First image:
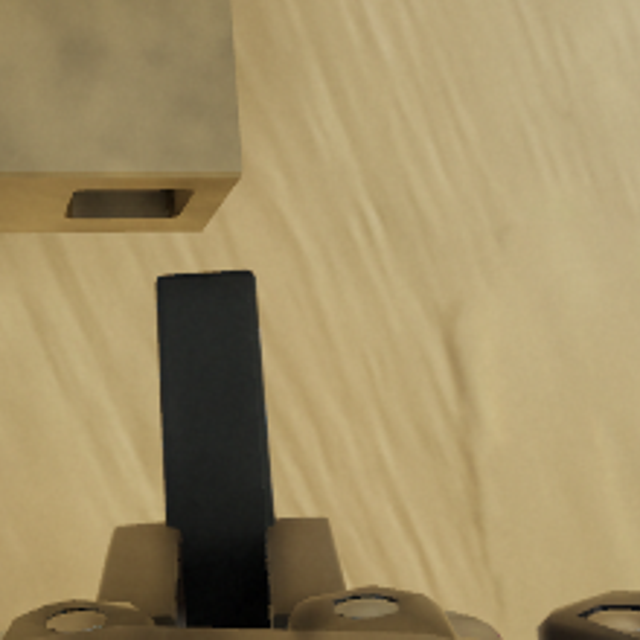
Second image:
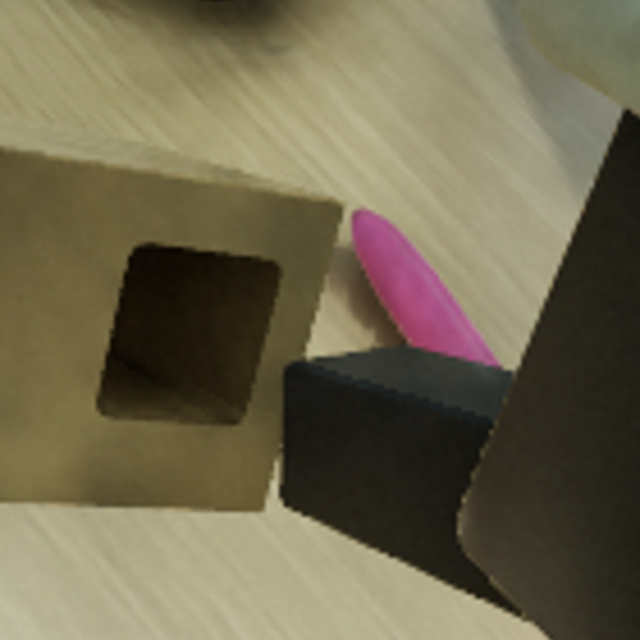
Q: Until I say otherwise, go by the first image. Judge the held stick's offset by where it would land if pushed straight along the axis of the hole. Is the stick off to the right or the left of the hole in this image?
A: The right
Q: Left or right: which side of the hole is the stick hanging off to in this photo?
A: right
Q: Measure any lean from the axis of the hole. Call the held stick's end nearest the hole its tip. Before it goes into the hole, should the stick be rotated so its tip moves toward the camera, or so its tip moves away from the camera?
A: It should be rotated so its tip moves toward the camera.
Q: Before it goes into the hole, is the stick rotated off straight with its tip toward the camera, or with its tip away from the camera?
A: It's rotated with its tip away from the camera.
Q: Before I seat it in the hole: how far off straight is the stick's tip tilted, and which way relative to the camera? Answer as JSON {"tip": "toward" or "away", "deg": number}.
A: {"tip": "away", "deg": 6}
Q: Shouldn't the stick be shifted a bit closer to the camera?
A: Yes
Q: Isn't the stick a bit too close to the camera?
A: No
